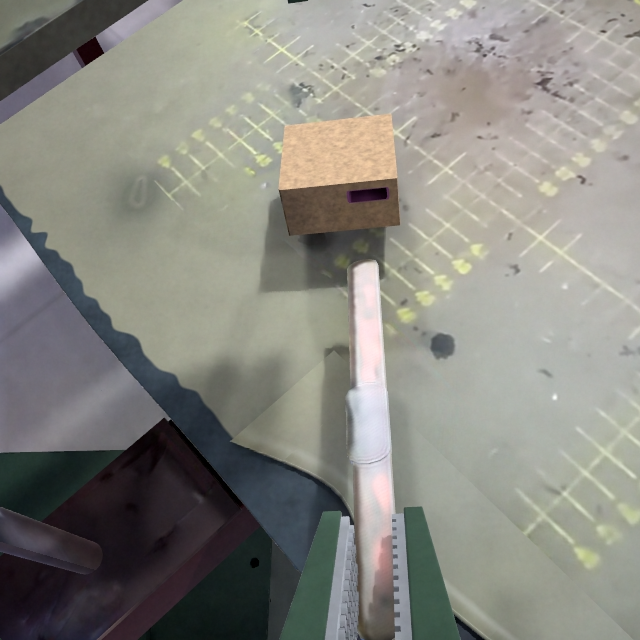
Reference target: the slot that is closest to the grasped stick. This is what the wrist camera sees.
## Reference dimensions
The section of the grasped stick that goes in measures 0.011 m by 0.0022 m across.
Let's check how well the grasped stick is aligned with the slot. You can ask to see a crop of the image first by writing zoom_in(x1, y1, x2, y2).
zoom_in(240, 140, 450, 350)
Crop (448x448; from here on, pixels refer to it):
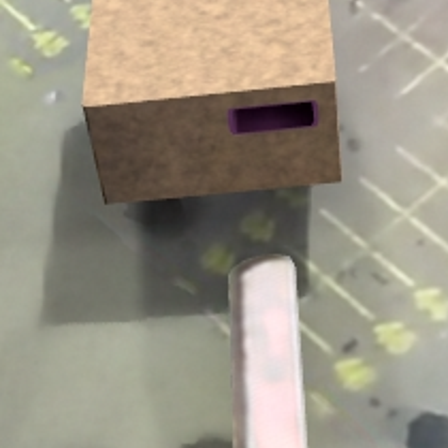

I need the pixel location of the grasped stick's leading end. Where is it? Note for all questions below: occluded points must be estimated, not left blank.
[261, 259]

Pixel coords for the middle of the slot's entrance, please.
[273, 117]

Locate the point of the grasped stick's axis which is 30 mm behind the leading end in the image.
[267, 400]

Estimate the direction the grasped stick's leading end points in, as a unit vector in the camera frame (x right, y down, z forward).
[0.01, -0.77, 0.63]

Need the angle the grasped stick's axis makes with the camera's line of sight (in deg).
46 degrees

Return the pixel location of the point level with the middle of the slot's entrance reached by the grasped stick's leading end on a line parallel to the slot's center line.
[257, 162]

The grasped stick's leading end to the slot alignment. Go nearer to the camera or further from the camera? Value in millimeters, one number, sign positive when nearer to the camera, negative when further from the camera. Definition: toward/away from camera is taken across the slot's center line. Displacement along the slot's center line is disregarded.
10

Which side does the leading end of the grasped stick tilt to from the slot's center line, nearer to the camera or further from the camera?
nearer

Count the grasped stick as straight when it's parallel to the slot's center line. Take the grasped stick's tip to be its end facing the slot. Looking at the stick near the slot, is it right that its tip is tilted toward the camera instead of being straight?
Yes

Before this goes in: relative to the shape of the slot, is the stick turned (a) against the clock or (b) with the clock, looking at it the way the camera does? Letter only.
a

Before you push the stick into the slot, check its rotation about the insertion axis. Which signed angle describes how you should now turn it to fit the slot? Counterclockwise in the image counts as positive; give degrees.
-9°

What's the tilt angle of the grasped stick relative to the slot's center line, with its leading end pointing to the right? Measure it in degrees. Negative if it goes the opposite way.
-1

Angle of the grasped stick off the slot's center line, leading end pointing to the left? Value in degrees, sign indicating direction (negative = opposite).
1
